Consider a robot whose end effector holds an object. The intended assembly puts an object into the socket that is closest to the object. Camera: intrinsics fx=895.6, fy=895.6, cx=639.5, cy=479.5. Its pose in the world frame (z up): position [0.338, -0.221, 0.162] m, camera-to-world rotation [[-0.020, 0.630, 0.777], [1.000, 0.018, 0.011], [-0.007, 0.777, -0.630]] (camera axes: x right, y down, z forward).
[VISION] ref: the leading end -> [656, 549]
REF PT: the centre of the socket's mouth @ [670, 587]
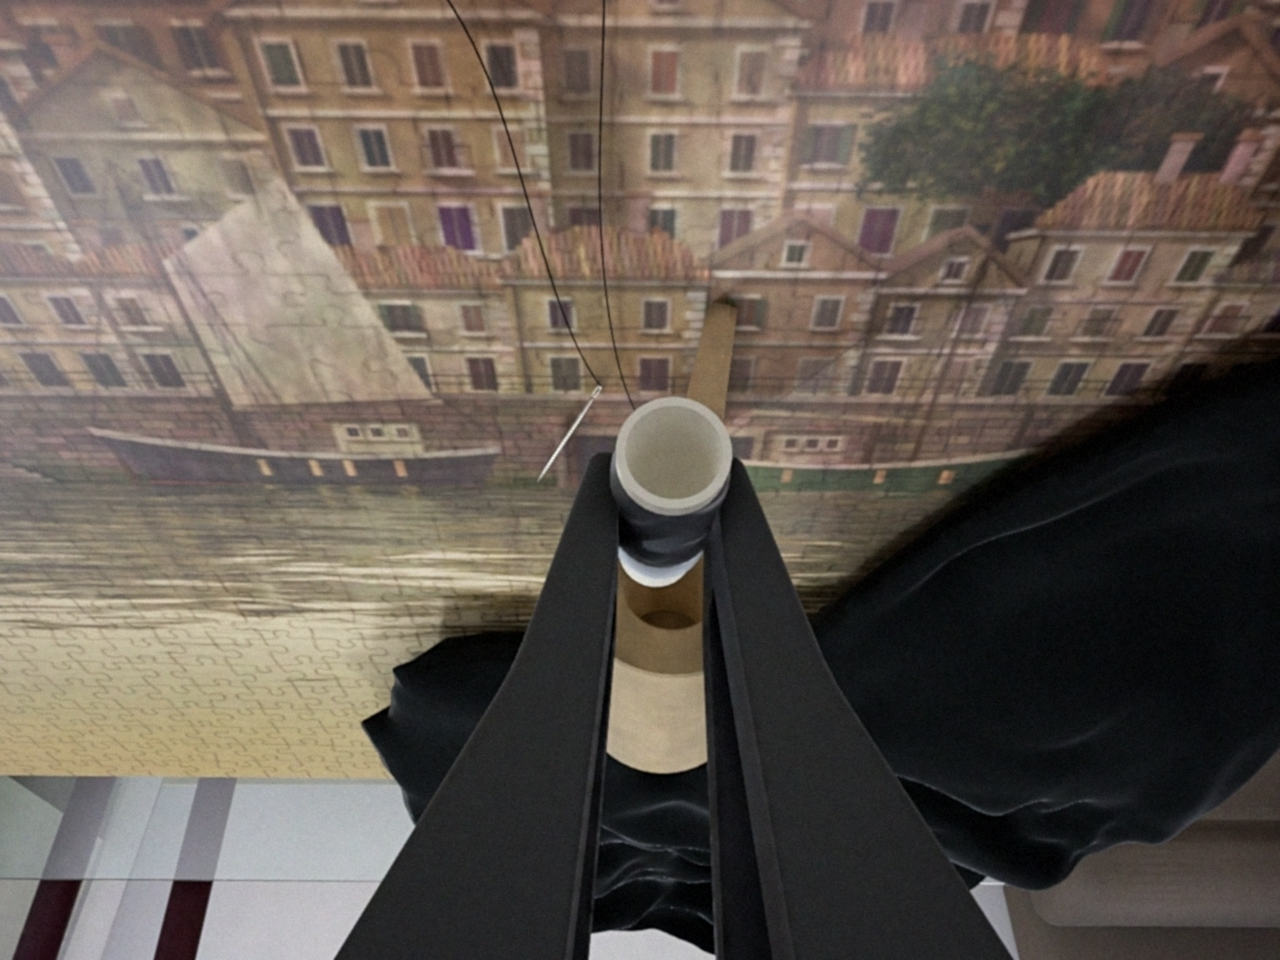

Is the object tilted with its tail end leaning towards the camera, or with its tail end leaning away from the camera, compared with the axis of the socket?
Towards
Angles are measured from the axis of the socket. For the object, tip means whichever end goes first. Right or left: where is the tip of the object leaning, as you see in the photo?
left
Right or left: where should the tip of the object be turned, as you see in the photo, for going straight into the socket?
right
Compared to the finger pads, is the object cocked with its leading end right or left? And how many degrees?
Right, 0.1°
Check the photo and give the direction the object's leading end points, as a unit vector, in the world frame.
[0.91, 0.00, -0.40]
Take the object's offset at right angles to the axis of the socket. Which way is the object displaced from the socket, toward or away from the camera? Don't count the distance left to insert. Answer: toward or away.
away
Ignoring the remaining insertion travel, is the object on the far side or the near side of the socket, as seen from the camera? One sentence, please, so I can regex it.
It is on the far side.
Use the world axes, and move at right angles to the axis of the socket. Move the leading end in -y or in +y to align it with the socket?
+y
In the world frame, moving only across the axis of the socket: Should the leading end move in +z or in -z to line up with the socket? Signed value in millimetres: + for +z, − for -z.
1.1
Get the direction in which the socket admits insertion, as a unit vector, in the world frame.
[1.00, 0.00, 0.00]
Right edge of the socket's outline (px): [718, 591]
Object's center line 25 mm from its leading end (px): [662, 513]
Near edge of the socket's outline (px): [668, 629]
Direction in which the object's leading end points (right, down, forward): [-0.02, 0.26, 0.97]
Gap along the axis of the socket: 9.3 mm
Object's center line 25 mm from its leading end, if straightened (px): [662, 443]
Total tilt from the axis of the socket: 23.9°
